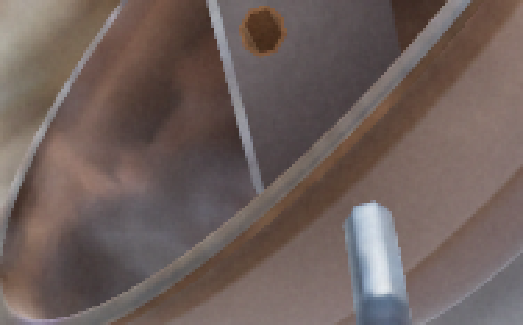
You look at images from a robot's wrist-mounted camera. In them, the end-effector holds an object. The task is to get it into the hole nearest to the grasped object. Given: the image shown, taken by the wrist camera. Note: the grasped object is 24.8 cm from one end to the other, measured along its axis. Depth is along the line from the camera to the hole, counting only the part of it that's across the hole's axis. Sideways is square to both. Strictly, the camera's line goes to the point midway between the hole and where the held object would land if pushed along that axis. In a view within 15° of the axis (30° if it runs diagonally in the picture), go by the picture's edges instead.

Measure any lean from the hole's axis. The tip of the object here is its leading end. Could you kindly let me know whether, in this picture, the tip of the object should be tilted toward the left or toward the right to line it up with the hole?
The tip should be tilted toward the left.

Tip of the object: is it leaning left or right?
Right.

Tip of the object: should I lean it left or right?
Left.

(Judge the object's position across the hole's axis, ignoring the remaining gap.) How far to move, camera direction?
3.9 mm away from the camera.

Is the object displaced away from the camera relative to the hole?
No
